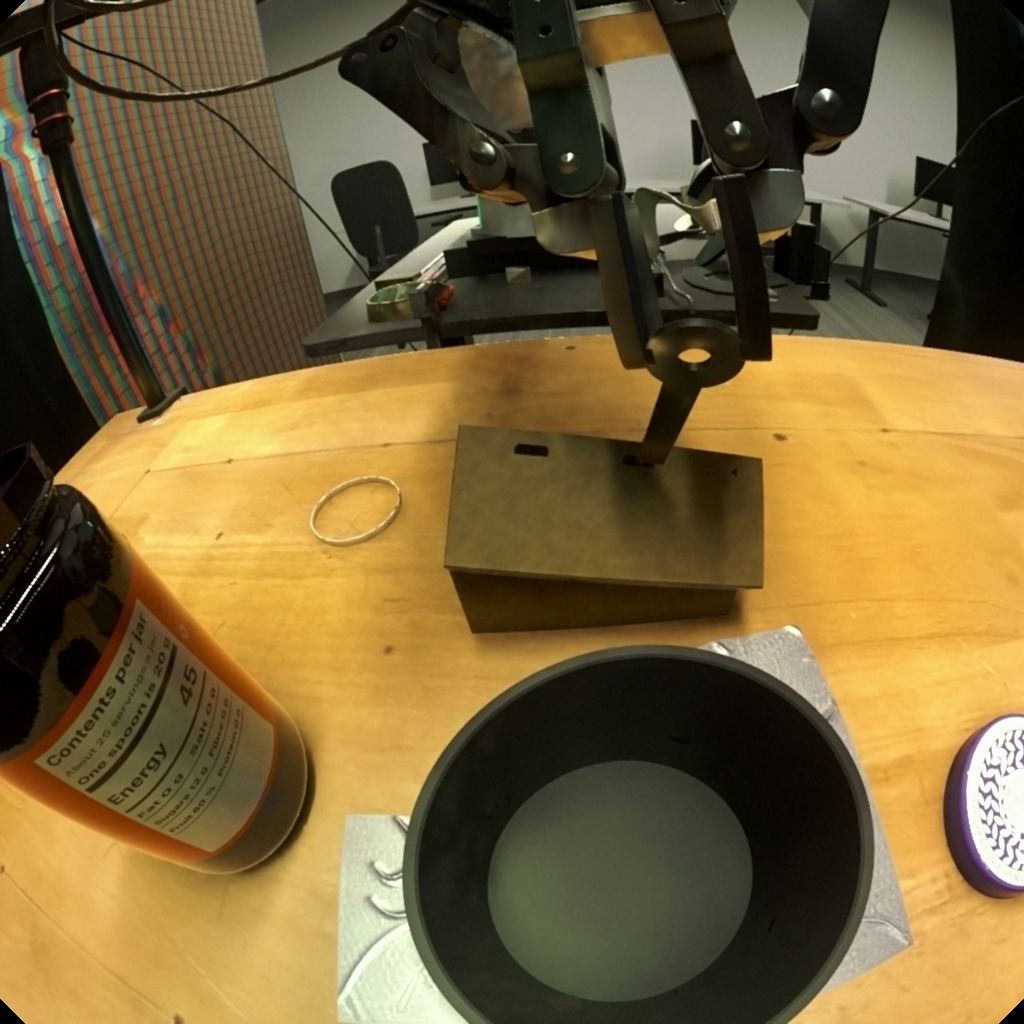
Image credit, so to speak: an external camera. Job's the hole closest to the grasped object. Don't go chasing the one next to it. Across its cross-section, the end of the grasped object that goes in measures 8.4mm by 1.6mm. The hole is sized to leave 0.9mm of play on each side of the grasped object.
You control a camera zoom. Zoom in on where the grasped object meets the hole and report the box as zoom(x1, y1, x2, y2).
zoom(610, 400, 710, 500)
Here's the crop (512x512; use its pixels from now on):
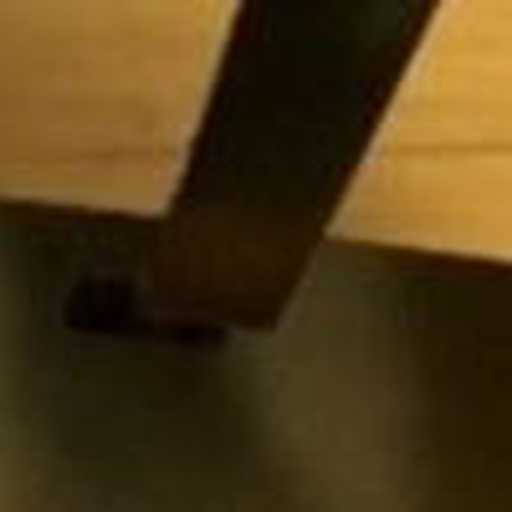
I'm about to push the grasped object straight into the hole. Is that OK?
No. Swing the grasped object's rear end 4° right and 12° down in the image, pivoting on its leading end. Twist it 6° counterclockwise, as seen from its rear end. Move the grasped object 0.7 mm left and 2.3 mm up in the image. Then guide it straight in.
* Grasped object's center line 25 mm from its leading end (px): [312, 70]
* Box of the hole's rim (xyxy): [65, 279, 230, 346]
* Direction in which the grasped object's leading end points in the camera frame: [0.04, 0.37, 0.93]
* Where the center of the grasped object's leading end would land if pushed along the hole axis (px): [163, 349]
